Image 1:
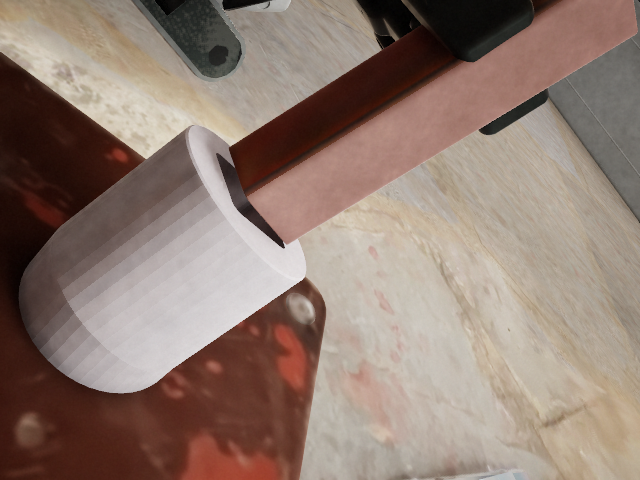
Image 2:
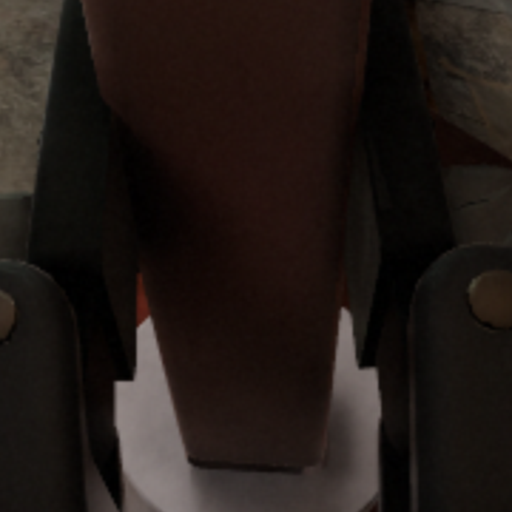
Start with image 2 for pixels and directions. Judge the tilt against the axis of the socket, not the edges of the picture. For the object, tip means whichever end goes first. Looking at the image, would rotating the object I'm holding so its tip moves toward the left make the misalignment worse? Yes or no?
No
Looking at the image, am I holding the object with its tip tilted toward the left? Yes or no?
No
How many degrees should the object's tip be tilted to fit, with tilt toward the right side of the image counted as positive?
-6°
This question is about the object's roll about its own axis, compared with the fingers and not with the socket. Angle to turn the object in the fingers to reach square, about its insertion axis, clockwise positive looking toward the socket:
-8°
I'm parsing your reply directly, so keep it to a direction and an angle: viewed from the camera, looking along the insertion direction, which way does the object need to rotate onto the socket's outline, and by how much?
counterclockwise 3°
